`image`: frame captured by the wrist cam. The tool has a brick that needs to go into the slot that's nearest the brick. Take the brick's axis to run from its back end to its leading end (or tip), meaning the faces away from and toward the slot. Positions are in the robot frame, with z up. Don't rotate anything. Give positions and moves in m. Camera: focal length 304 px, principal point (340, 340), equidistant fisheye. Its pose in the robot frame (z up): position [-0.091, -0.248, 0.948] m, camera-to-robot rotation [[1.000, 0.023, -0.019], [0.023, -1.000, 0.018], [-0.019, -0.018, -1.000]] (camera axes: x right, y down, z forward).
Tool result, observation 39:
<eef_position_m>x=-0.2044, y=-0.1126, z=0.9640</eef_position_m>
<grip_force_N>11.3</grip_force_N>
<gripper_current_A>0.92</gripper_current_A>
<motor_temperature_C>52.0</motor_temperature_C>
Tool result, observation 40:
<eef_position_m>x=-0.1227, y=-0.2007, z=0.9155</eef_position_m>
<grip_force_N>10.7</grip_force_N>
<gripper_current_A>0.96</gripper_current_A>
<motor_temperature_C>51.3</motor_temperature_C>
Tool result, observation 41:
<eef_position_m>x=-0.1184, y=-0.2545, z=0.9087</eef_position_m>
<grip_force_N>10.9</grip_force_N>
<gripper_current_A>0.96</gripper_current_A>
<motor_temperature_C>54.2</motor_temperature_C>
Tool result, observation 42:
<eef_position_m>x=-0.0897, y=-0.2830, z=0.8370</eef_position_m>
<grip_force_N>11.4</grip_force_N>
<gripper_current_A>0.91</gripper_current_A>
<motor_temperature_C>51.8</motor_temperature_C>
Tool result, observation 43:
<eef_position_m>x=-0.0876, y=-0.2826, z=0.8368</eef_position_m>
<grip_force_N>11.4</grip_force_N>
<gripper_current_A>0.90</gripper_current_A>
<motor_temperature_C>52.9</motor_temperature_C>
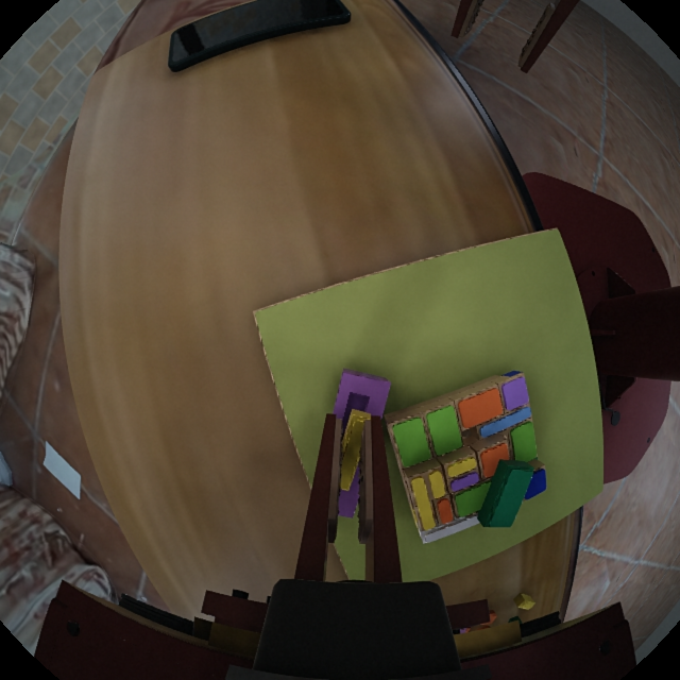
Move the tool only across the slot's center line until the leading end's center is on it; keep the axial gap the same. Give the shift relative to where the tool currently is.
x=0.0001, y=0.0053, z=0.0000
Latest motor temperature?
52.9 C
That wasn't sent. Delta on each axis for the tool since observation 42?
x=0.0021, y=0.0004, z=-0.0002
